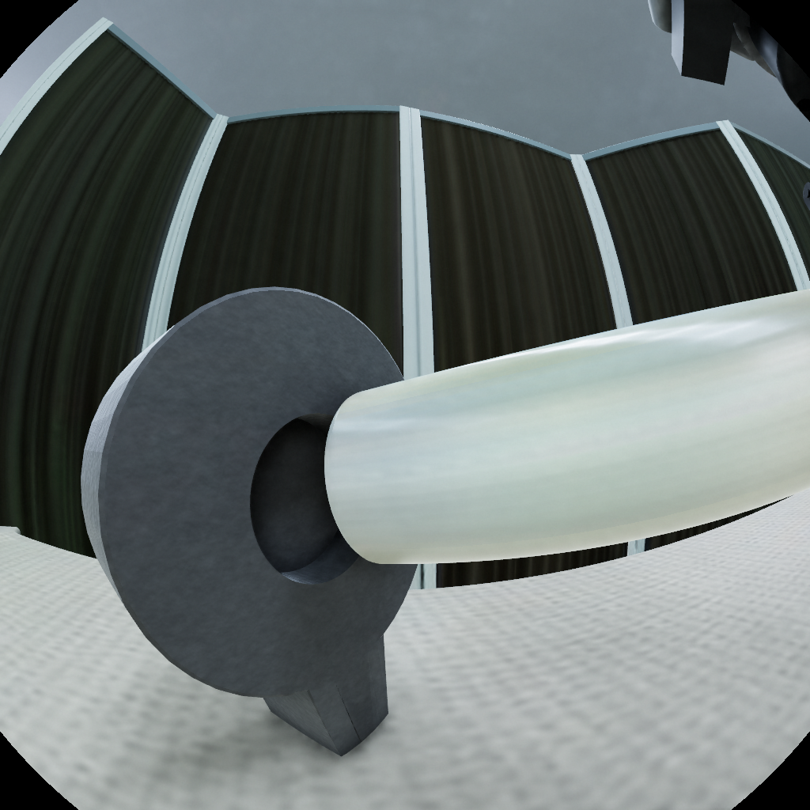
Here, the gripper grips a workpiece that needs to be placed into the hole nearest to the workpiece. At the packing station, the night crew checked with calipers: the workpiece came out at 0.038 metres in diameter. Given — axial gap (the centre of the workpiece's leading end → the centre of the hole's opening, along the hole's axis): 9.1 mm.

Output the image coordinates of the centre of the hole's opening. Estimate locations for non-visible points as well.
[323, 499]
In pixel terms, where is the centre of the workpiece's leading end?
[374, 477]
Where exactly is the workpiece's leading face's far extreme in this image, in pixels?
[411, 483]
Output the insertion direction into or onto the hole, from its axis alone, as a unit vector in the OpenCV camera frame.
[-0.83, 0.09, 0.54]
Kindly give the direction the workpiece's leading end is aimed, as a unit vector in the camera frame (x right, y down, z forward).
[-0.89, 0.20, 0.41]
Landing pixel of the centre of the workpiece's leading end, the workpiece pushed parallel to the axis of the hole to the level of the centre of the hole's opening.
[344, 476]
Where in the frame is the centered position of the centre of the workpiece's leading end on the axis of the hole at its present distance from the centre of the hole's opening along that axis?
[354, 503]
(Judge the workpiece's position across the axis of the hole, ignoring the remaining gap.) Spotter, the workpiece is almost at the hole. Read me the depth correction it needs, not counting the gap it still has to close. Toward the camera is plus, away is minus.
+6.2 mm
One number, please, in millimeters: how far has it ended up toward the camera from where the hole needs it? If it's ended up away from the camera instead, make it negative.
-6.2 mm
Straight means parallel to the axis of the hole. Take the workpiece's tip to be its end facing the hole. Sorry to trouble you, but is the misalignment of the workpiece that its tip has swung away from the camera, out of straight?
No
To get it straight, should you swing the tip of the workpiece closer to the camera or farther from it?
farther
